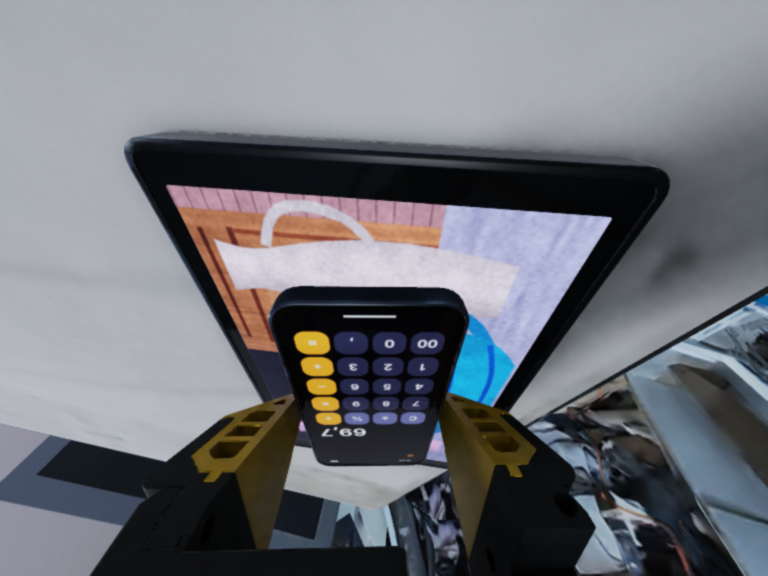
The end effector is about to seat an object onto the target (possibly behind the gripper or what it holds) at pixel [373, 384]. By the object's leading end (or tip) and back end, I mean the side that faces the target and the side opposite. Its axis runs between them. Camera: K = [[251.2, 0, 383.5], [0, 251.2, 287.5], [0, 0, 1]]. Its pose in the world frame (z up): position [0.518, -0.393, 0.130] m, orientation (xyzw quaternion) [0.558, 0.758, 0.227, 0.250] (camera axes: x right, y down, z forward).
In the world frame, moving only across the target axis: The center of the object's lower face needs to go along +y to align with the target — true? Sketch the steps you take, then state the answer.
Move right ≈ 0.2 mm, along [-0.14, 0.99, 0.00]
Move to the far side ≈ 9.5 mm, along [0.99, 0.14, 0.00]
y: 0.2 × 0.99 + 9.5 × 0.14 = 1.5 mm
Answer: Yes

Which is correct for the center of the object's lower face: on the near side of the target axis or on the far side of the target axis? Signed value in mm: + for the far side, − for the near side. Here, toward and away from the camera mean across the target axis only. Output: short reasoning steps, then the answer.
Leading end at (371, 393), target at (373, 384)
Gap along the axis ≈ 10.9 mm
Pushed straight on, it lands at (374, 376)
Its miss has a component of 8.4 px to the near side
Scale that way ≈ 0.89 px/mm
Offset = 8.4 / 0.89 = 9.4 mm
Answer: -9.4

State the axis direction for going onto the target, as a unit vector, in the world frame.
[0.00, 0.00, -1.00]

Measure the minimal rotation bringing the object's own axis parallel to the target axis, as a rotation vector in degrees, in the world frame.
[7, 4, 0]

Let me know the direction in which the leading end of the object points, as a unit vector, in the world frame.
[0.07, -0.13, -0.99]

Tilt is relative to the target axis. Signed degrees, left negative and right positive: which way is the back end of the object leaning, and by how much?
+8°

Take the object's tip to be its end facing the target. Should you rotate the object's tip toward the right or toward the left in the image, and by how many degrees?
Toward the right, 8°

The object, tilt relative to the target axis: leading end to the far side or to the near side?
Far side

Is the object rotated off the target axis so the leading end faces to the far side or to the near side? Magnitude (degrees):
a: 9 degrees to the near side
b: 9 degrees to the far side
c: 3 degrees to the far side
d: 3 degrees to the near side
c
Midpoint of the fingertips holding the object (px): (371, 402)
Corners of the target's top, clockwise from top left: (109, 134), (691, 167), (465, 471), (285, 444)
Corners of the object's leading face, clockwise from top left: (270, 283), (467, 285), (422, 448), (320, 449)
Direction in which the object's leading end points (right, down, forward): [-0.02, -0.60, 0.80]
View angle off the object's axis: 60 degrees
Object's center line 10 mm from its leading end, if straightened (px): (368, 411)
